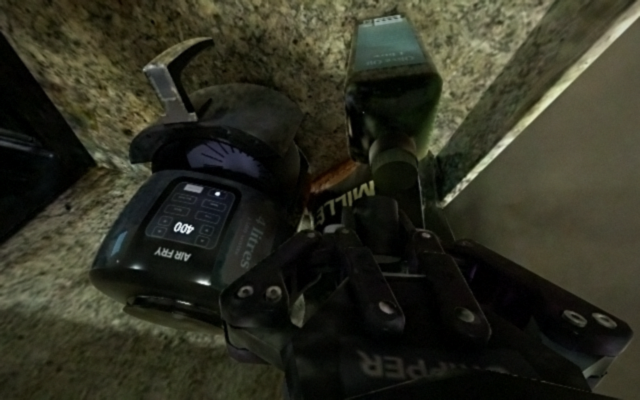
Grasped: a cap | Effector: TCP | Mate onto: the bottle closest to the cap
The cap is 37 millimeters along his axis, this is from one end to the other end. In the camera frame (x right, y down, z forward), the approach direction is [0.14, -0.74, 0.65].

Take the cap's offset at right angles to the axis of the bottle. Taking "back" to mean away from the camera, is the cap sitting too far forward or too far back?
too far back
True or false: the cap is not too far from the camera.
False
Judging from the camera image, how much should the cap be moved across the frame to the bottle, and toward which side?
14.6 mm toward the right
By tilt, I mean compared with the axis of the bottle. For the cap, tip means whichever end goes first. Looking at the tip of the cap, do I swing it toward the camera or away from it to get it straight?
Away
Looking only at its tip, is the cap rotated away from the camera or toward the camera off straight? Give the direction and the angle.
Toward the camera, 18°
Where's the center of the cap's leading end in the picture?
(373, 204)
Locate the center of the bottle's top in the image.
(394, 177)
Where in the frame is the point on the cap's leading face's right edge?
(397, 203)
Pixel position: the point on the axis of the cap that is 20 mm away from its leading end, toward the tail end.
(374, 232)
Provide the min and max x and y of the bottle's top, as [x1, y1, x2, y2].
[373, 160, 418, 192]
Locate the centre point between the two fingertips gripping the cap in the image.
(370, 218)
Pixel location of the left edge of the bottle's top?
(372, 179)
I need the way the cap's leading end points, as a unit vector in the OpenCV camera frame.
[0.06, -0.91, 0.40]
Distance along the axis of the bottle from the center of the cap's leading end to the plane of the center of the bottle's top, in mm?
5.5 mm
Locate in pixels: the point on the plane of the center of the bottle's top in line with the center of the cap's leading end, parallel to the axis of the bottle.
(373, 198)
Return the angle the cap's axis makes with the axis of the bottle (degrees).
18
